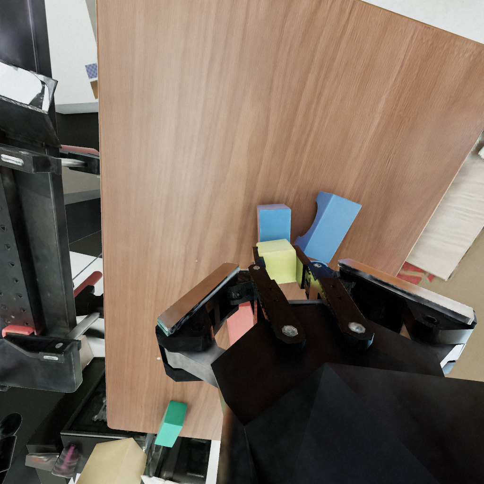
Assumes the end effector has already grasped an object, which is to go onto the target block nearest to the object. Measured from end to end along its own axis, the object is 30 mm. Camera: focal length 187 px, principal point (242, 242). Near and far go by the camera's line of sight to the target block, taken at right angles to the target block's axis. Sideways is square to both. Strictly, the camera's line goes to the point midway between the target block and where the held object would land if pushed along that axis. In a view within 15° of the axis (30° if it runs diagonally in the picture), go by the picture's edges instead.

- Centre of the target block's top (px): (275, 241)
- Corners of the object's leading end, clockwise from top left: (255, 242), (287, 237), (289, 266), (259, 270)
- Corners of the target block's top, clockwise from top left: (259, 210), (291, 208), (289, 269), (260, 270)
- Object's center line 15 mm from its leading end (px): (275, 260)
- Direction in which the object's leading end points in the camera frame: [-0.01, -0.30, 0.95]
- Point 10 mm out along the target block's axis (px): (277, 245)
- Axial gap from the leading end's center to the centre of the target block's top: 1.0 mm
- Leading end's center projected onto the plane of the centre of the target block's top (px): (272, 254)

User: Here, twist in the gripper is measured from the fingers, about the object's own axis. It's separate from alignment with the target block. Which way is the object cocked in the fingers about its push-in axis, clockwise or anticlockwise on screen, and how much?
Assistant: anticlockwise, 7°

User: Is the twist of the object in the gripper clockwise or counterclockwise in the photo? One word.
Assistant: counterclockwise

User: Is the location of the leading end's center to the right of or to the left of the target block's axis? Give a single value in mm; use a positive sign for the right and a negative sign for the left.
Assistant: -6.9

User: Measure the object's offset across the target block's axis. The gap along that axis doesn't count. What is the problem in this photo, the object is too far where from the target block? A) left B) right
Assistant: A

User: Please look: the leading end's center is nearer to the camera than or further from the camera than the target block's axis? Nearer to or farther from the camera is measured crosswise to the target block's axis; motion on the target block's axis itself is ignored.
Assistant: Further

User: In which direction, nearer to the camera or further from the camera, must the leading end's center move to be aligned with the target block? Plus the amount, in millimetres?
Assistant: Nearer, 11.0 mm

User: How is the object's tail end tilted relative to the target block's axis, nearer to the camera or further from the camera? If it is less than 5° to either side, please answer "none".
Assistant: none

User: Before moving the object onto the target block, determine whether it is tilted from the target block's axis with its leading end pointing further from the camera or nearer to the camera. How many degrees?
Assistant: Further, 3°

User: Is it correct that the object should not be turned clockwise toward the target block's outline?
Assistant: No

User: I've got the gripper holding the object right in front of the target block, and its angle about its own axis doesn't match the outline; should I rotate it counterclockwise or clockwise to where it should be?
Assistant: Rotate it 5° clockwise.

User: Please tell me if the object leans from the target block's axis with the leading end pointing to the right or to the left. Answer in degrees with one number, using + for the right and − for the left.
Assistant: -1

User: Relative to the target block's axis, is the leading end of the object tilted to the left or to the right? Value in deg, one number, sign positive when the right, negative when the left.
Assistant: -1
